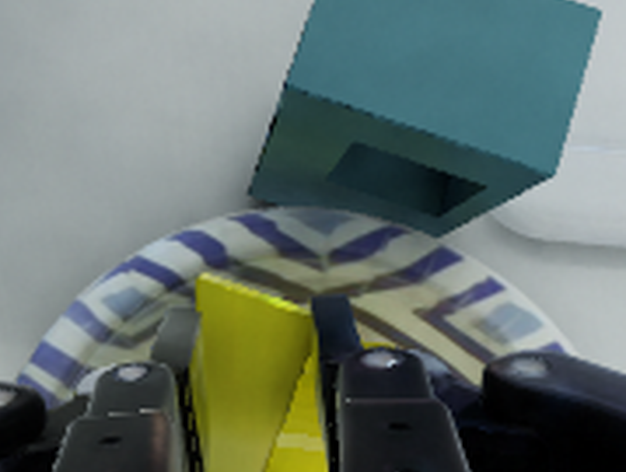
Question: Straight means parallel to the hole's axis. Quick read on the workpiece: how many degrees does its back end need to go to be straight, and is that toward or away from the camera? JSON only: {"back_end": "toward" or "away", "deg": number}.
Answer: {"back_end": "toward", "deg": 10}

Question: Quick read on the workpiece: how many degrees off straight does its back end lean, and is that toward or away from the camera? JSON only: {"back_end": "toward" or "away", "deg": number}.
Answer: {"back_end": "away", "deg": 10}

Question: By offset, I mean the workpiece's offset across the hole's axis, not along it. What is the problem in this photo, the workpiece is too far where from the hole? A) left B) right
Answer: A

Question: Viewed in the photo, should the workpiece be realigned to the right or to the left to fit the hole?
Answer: Right
